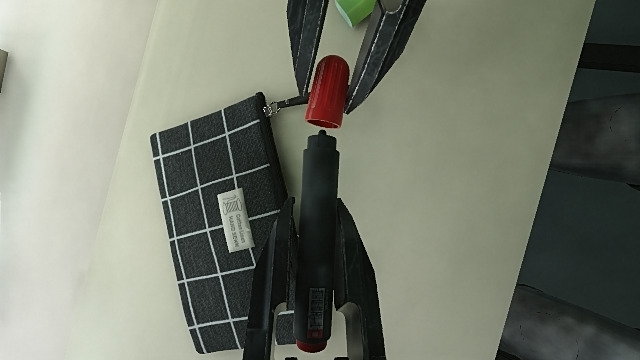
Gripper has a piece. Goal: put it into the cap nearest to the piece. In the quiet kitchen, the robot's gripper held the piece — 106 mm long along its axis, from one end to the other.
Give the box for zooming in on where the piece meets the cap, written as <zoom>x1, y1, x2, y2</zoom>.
<zoom>270, 100, 420, 250</zoom>
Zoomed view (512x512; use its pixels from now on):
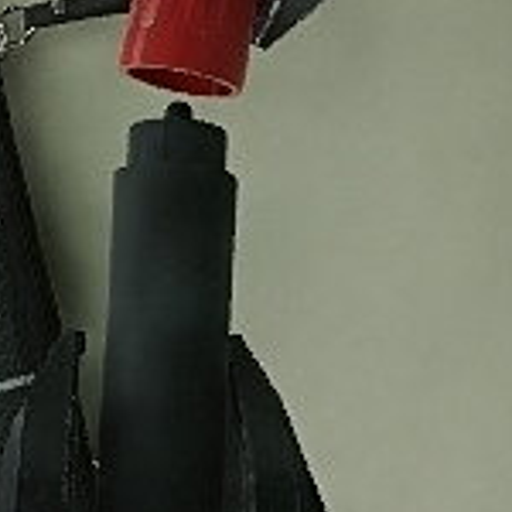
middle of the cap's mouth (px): (179, 82)
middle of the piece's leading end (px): (179, 101)
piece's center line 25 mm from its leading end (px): (171, 261)
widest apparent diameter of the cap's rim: 108 px
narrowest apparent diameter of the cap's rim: 21 px
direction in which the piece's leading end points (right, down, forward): [0.05, -0.99, 0.14]
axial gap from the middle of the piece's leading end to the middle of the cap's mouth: 3 mm
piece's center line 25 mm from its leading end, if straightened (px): (148, 260)
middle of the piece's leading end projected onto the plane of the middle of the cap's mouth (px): (183, 82)

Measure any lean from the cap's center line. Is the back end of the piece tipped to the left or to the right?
right

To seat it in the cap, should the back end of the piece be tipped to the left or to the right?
left

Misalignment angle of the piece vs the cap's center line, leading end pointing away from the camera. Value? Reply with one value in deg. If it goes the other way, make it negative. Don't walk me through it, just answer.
10

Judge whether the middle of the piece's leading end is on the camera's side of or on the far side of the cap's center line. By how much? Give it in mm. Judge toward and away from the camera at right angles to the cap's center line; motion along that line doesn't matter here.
Unclear from this view: somewhere between 7 mm to the camera's side and 5 mm to the far side. I'd look again from closer, or from another side.
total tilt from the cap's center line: 12 deg
